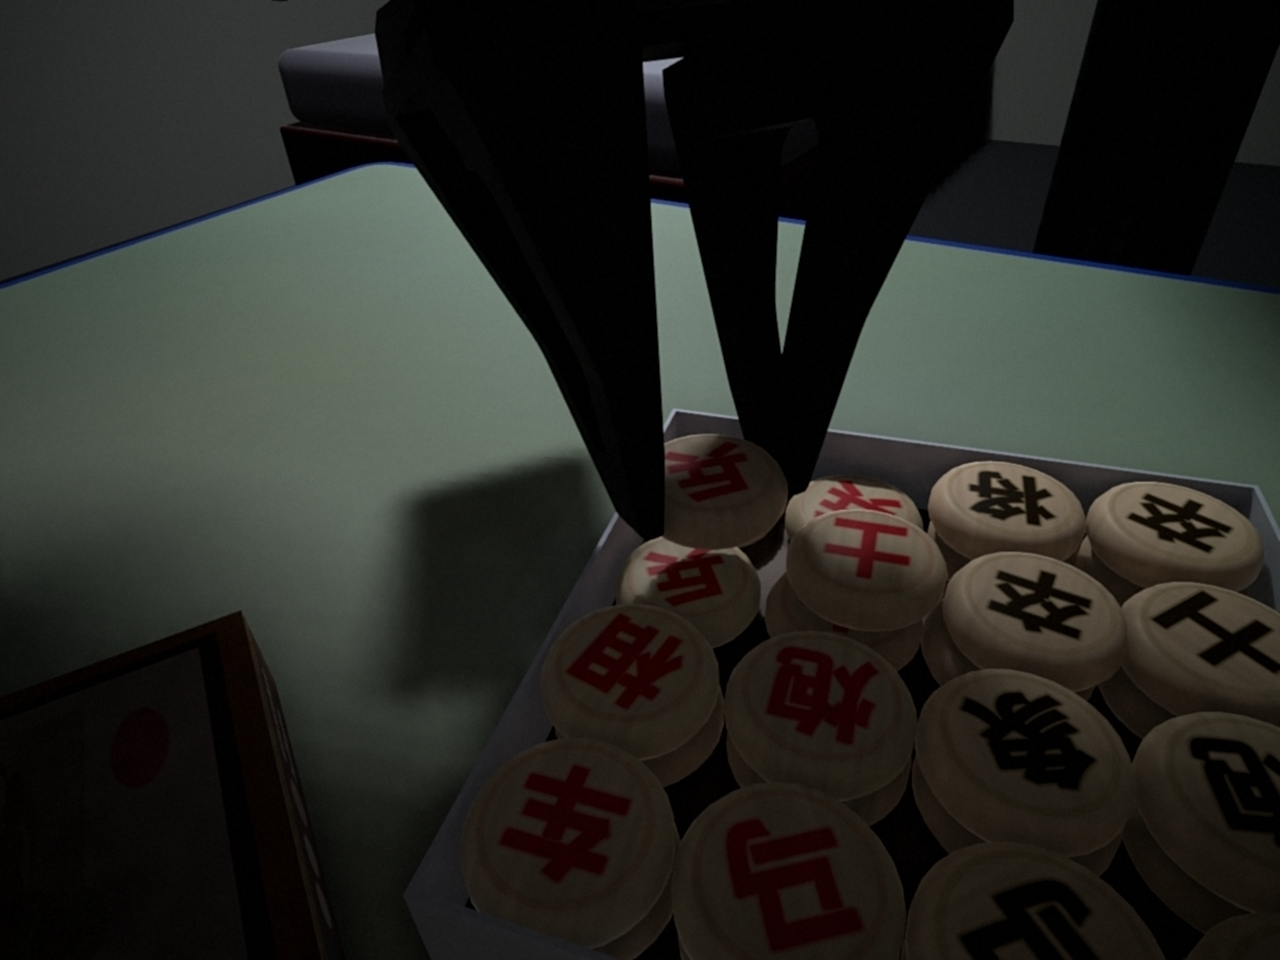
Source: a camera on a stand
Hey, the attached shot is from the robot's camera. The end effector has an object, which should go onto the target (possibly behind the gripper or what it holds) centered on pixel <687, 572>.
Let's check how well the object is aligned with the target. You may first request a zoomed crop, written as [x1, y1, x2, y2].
[570, 430, 880, 740]
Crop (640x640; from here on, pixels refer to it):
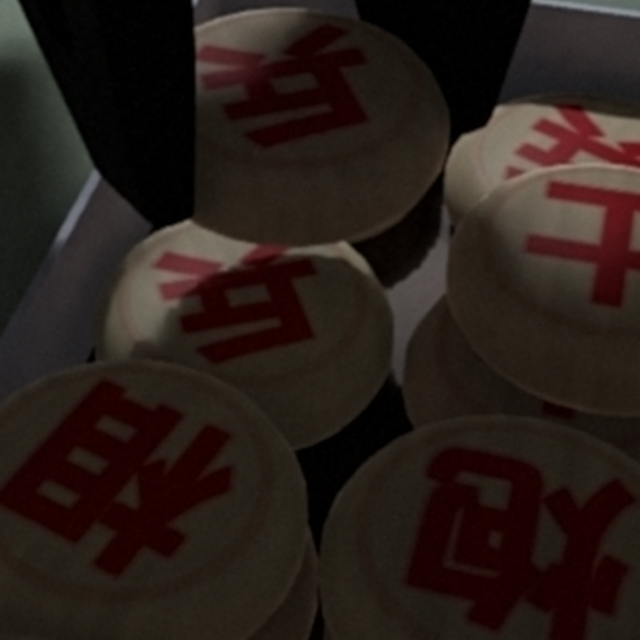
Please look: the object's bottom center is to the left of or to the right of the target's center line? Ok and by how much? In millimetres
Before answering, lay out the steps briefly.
Bottom at (287, 158), target at (242, 295)
Gap along the axis ≈ 11.5 mm
Pushed straight on, it lands at (286, 259)
Its miss has a component of 43.7 px to the right
Scale that way ≈ 11.27 px/mm
Offset = 43.7 / 11.27 = 3.9 mm
Answer: Right, 3.9 mm
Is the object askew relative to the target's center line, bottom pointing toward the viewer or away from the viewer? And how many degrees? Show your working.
If it were straight, the object would be seen about 52° from end-on
It's seen about 51° from end-on
Its top leans 52 - 51 = 1° toward the viewer, so its bottom points away from the viewer
Answer: Away, 1°
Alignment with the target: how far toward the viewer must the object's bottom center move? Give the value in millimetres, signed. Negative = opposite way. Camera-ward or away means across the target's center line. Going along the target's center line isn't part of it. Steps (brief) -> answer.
Bottom at (287, 158), target at (242, 295)
Gap along the axis ≈ 11.5 mm
Pushed straight on, it lands at (286, 259)
Its miss has a component of 36.6 px away from the viewer
Scale that way ≈ 7.59 px/mm
Offset = 36.6 / 7.59 = 4.8 mm
Answer: 4.8
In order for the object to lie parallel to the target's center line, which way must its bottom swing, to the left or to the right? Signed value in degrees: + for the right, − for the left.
0
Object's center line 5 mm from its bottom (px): (288, 112)
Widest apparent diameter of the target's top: 284 px
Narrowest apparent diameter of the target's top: 193 px
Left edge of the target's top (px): (100, 293)
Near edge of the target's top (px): (240, 400)
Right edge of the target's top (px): (386, 296)
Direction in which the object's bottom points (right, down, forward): [0.04, 0.79, 0.61]
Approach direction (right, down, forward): [0.04, 0.81, 0.59]
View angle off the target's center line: 47°
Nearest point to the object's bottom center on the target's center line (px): (241, 194)
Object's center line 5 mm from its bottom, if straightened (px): (288, 112)
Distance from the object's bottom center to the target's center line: 6.2 mm
